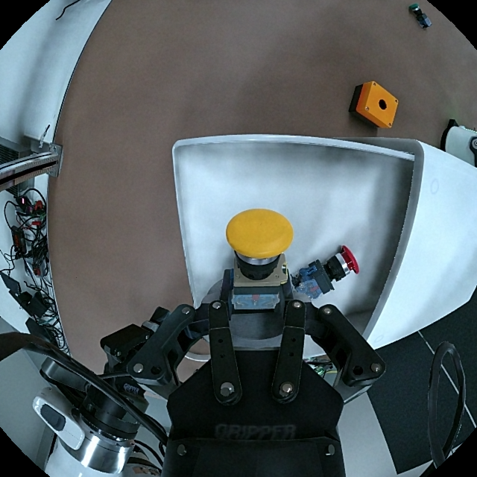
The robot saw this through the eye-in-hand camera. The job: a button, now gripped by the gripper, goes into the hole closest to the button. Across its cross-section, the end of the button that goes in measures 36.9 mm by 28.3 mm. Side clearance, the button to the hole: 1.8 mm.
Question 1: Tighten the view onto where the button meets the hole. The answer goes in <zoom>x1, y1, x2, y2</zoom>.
<zoom>140, 170, 330, 360</zoom>
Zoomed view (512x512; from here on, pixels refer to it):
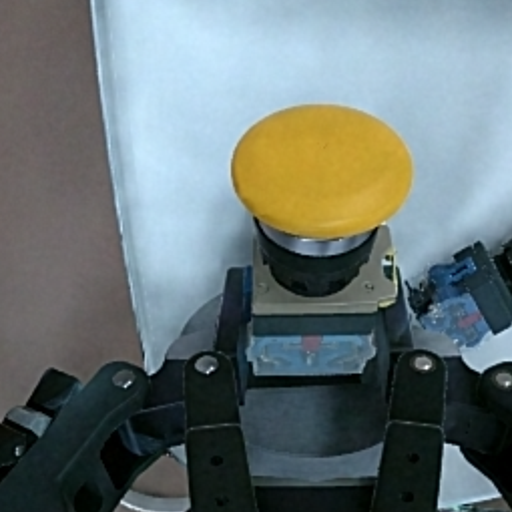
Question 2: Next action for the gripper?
Tilt the button's back end 18 deg to the far side, pivoting on its leading end. Twist it 4 deg counterclockwise, as seen from its back end. Then push it straight in.
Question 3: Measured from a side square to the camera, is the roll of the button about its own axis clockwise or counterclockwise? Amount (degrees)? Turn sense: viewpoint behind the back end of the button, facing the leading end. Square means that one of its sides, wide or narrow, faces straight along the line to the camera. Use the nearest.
6 deg counterclockwise
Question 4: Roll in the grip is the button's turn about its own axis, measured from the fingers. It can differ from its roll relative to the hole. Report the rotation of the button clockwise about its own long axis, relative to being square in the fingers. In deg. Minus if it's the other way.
-2
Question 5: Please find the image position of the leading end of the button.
x=306, y=338
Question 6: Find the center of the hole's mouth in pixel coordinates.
x=306, y=350
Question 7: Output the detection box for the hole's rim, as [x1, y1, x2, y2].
[242, 315, 378, 388]
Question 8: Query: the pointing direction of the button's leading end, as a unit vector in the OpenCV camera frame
[0.02, 0.71, 0.71]
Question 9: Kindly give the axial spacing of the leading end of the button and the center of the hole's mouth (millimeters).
4.6
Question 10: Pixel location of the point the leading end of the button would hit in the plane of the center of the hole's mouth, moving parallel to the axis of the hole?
x=305, y=349
